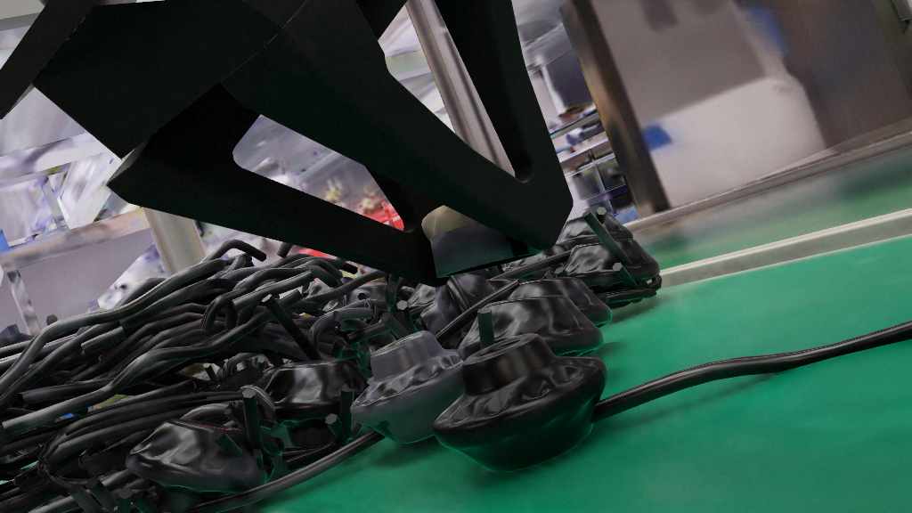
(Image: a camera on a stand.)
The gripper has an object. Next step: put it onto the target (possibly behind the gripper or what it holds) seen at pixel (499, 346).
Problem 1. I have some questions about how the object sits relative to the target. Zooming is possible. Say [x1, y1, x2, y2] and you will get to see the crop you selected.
[410, 160, 610, 360]
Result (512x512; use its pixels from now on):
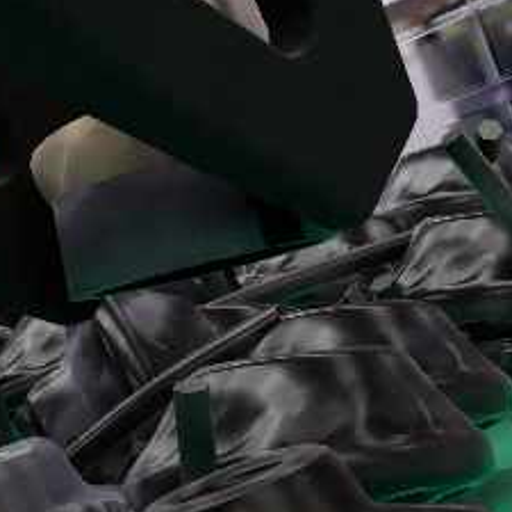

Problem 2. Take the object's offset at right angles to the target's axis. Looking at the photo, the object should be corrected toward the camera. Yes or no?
Yes

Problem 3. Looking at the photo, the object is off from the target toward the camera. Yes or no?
No

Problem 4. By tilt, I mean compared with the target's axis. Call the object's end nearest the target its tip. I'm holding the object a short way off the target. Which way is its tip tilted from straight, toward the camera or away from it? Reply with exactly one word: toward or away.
toward

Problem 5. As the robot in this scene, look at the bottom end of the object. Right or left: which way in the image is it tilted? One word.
left

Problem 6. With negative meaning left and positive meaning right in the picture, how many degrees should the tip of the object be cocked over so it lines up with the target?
8°

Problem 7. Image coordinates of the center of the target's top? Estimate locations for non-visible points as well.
[228, 478]

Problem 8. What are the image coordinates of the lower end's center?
[205, 268]

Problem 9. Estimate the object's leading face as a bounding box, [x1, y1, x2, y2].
[69, 234, 340, 301]

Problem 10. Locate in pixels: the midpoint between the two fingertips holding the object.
[240, 228]

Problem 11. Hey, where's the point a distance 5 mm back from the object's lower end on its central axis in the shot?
[192, 214]

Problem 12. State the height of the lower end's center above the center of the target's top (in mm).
17.3 mm

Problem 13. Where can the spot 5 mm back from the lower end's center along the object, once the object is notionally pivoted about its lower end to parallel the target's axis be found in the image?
[185, 216]

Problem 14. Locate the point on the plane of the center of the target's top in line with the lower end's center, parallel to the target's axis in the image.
[276, 448]

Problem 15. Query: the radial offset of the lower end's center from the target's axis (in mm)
8.8 mm
